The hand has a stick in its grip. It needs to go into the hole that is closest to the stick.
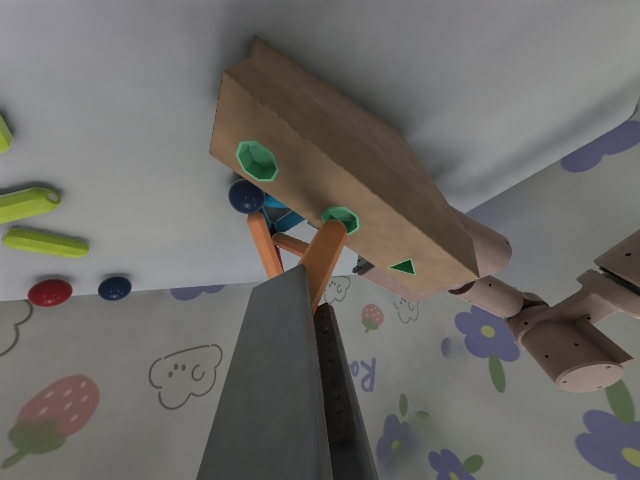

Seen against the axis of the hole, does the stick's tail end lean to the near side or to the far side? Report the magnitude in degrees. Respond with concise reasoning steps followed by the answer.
If it were straight, the stick would be seen about 48° from end-on
It's seen about 42° from end-on
Its tail end leans 48 - 42 = 6° to the near side, so its leading end points to the far side
So: Near side, 6°
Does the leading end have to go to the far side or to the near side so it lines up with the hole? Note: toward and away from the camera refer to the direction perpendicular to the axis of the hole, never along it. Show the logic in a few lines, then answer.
Leading end at (336, 226), hole at (340, 221)
Gap along the axis ≈ 2.7 mm
Pushed straight in, it lands at (337, 223)
Its miss has a component of 2.4 px to the far side
Scale that way ≈ 1.05 px/mm
Offset = 2.4 / 1.05 = 2.3 mm
So: Near side
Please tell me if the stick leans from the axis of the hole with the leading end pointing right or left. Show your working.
Leading end at (336, 226)
30 mm back along its center line: (319, 258)
If it were straight, that would be at (324, 264)
The difference has a component of 5.6 px left
At about 1.8 px/mm, that's 5.6 / 1.8 = 3.1 mm
Its tail end leans asin(3.1 / 30) = 6° that way, so its leading end points right
So: Right
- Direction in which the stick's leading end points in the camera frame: [0.36, -0.64, 0.68]
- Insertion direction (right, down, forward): [0.29, -0.75, 0.60]
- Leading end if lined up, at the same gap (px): (339, 224)
